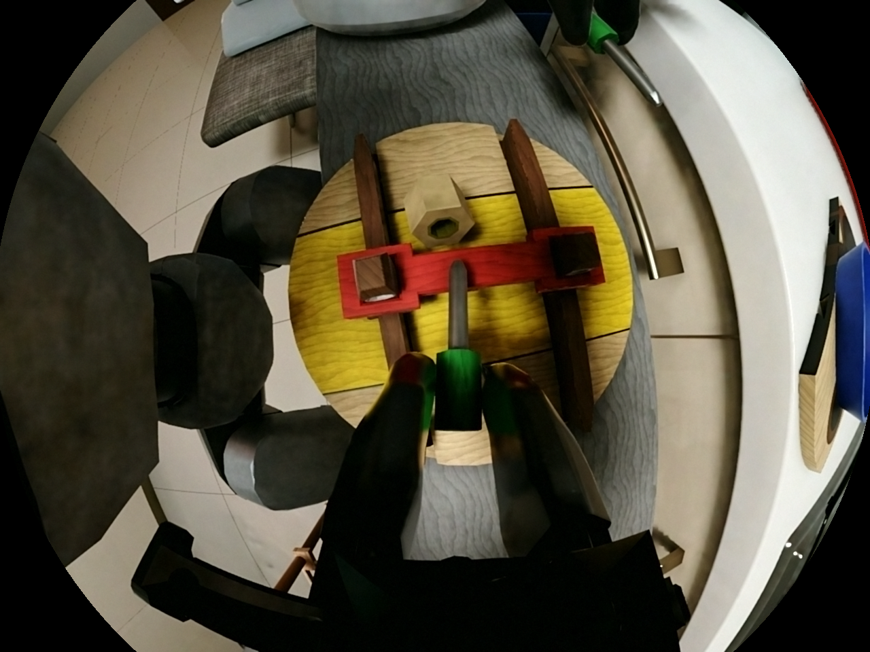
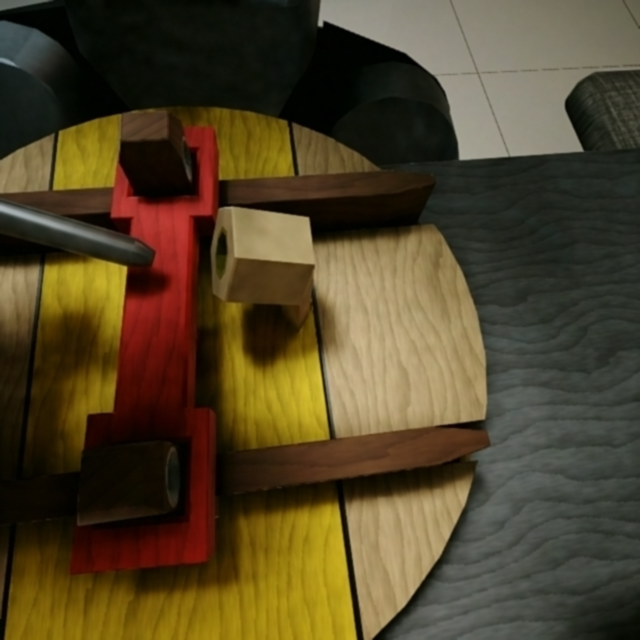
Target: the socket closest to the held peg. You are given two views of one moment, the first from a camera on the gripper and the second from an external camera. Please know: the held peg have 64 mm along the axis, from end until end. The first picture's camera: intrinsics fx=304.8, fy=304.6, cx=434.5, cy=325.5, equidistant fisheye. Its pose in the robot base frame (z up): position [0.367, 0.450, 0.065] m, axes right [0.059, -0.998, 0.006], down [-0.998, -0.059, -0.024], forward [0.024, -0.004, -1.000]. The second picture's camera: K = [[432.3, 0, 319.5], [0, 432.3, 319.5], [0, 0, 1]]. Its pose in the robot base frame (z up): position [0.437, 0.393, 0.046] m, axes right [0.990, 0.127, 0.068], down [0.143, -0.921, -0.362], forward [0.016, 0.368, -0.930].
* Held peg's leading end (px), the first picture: x=457, y=261
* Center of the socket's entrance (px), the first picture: x=443, y=228
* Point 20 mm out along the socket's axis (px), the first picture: x=454, y=266
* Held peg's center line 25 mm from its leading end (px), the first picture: x=458, y=319
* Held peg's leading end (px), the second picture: x=154, y=258
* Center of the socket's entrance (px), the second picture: x=221, y=253
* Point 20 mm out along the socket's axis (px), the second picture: x=140, y=245
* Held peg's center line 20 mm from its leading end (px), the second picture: x=65, y=233
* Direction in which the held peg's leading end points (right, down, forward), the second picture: [0.90, 0.24, 0.36]
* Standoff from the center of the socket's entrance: 16.5 mm
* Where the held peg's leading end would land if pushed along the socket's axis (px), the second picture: x=219, y=263
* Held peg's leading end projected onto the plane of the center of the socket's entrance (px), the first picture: x=447, y=231
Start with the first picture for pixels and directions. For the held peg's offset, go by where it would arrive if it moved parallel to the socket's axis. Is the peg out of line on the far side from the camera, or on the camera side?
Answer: On the far side from the camera, 2.6 mm.
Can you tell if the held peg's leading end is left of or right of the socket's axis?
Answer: Right
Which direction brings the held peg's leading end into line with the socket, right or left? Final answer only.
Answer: Left
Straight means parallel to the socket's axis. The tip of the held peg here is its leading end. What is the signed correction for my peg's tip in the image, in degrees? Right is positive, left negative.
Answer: -13°
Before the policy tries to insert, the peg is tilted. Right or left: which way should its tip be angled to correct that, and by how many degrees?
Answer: Left, 13 degrees
